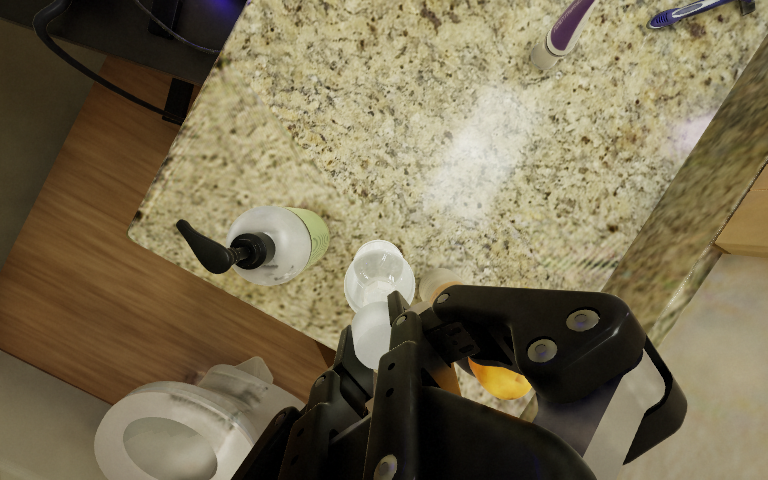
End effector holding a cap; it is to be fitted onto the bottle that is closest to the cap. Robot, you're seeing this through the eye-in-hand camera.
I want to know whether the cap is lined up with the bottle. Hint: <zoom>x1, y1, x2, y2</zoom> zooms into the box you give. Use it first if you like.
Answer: <zoom>320, 250, 420, 350</zoom>
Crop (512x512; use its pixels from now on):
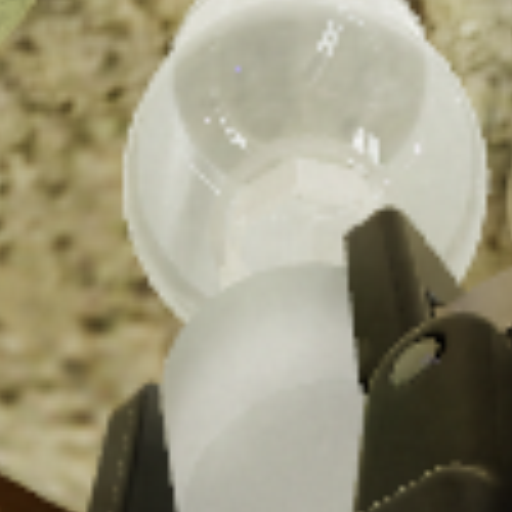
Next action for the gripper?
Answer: Tilt the cap's tail end 8 deg to the left and 16 deg toward the viewer, pivoting on its leading end. Move the cap 2 mm to the right. Then push it straight on.
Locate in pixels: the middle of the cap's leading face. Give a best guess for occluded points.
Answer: (297, 378)
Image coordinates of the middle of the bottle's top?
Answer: (310, 273)
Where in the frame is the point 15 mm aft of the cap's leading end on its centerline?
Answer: (323, 476)
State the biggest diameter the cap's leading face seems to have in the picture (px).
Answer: 274 px
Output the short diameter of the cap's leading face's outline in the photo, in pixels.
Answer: 220 px
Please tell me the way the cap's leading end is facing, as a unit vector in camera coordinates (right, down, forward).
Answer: [-0.18, -0.35, 0.92]
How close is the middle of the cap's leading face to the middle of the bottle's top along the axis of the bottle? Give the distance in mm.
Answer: 34 mm
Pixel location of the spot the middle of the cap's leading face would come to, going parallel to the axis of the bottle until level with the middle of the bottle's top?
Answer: (295, 277)
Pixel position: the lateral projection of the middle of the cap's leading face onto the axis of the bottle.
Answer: (315, 373)
